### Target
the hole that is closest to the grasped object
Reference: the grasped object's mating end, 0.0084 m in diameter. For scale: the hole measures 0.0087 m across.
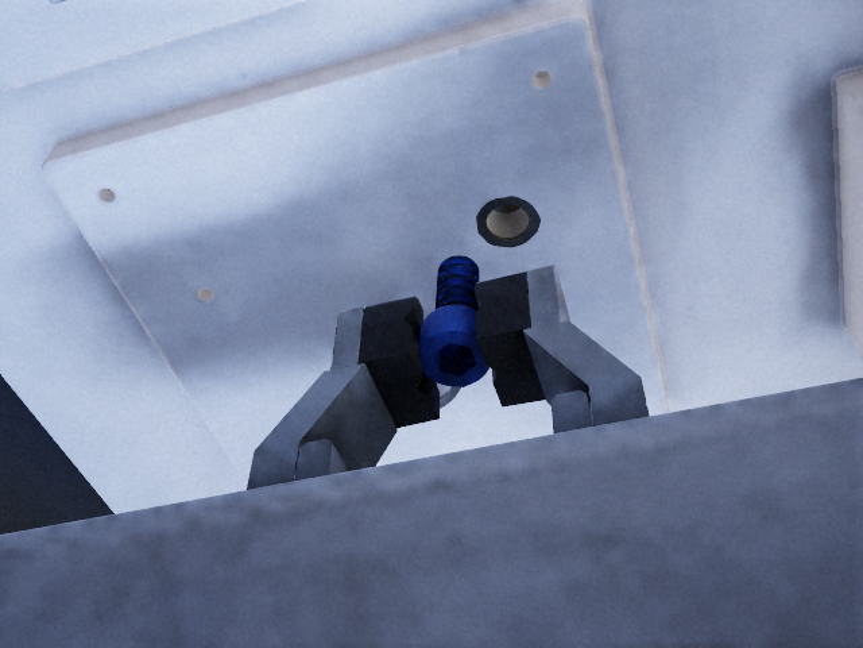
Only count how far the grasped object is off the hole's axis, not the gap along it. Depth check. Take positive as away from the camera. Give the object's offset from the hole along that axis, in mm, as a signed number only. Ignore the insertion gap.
+3.3

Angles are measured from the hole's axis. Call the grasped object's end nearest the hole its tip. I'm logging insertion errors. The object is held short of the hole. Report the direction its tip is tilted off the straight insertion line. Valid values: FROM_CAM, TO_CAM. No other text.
FROM_CAM

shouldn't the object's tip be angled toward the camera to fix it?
yes
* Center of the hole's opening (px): (507, 222)
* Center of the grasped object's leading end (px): (458, 271)
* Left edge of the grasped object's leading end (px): (437, 271)
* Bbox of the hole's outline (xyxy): [486, 204, 529, 240]
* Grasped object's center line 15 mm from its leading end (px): (455, 316)
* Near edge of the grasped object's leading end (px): (457, 253)
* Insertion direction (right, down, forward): [0.03, -0.65, 0.76]
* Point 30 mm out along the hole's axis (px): (513, 317)
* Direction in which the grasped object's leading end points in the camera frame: [0.07, -0.60, 0.80]
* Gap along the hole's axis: 11.6 mm
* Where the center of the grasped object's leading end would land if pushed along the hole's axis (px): (458, 237)
